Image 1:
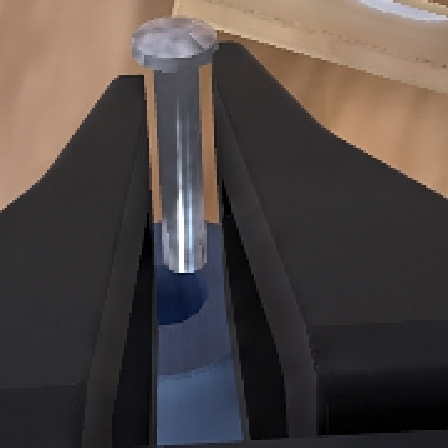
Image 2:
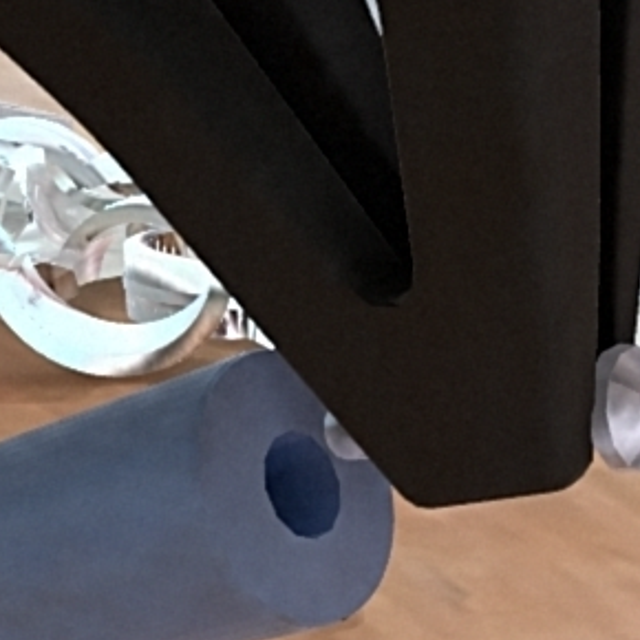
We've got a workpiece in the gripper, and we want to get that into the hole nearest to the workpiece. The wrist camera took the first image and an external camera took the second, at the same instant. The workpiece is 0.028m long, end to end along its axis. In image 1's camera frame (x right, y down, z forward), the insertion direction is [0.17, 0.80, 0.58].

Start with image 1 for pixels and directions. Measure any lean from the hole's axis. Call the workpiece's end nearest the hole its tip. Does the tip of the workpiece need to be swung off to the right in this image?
Yes.
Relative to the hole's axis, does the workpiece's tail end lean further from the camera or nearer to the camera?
Further
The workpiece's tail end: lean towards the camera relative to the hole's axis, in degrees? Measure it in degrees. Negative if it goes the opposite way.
-8.4
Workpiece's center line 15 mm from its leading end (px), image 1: (179, 137)
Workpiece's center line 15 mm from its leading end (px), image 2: (502, 419)
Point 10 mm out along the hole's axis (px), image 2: (400, 455)
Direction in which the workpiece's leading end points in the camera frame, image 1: [0.04, 0.89, 0.45]
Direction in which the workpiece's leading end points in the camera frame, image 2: [-0.83, 0.04, 0.55]
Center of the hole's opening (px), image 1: (168, 294)
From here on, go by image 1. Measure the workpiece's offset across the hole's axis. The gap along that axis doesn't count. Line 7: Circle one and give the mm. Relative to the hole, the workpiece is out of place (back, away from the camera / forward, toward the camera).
Forward, toward the camera, 3.9 mm
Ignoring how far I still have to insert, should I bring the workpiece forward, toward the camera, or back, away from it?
I should bring it back.
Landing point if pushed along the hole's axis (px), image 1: (198, 314)
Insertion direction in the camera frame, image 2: [-0.85, 0.24, 0.48]
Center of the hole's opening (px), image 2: (303, 484)
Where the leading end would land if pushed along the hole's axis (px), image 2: (262, 455)
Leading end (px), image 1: (185, 259)
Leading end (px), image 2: (345, 429)
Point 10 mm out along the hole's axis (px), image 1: (152, 229)
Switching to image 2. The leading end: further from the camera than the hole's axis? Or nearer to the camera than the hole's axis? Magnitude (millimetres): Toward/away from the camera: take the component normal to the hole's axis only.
Nearer, 3.5 mm
